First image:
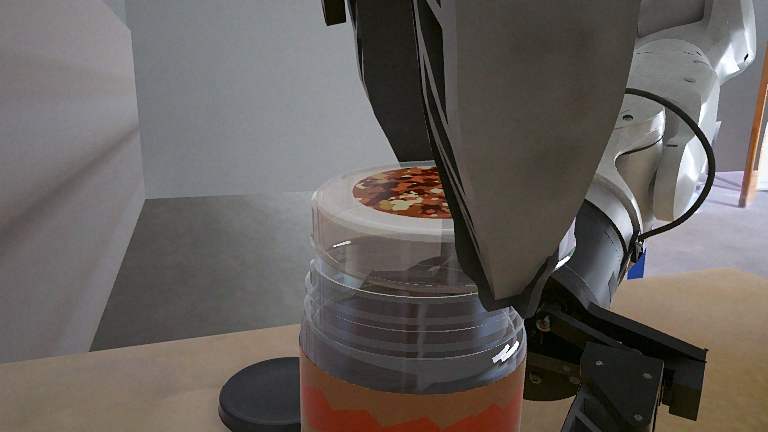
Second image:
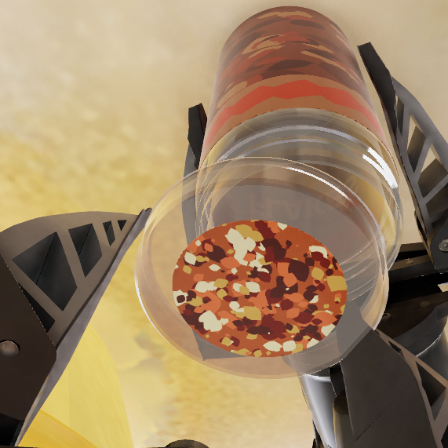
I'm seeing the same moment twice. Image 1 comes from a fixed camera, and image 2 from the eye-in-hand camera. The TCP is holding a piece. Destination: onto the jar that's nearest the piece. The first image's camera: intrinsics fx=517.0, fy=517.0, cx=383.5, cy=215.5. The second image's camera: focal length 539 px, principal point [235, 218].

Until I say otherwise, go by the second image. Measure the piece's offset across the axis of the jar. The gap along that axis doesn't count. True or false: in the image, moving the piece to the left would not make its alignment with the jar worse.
False
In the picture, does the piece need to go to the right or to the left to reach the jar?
It needs to go to the right.
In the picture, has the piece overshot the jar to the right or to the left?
It has overshot to the left.
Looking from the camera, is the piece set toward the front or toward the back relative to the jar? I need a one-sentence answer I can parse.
It is set toward the front.
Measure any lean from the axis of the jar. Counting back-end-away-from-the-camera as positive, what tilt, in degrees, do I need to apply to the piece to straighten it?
5.8 degrees
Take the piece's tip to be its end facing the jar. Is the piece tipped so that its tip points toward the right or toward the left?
Its tip points toward the right.
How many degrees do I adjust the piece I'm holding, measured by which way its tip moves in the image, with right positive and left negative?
-3.4°
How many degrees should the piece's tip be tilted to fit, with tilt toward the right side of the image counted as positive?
-3.4°
